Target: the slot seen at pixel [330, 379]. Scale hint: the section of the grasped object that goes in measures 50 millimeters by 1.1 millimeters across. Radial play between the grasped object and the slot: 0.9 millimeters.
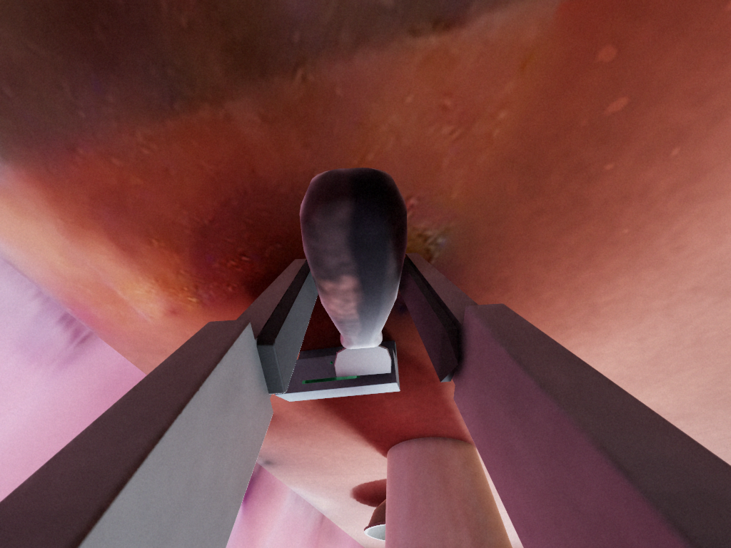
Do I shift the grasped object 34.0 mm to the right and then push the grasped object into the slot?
Not yet. That move goes the wrong way. Tilt the grasped object's back end 12° to the left and 4° toward the top of the picture, pivoting on its leading end. Shift the grasped object 34.0 mm to the left. Then push it straight in.
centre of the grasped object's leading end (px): (363, 374)
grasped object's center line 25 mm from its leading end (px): (363, 367)
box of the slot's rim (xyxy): [305, 375, 356, 383]
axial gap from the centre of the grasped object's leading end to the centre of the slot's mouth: 7.2 mm
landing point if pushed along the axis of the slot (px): (365, 376)
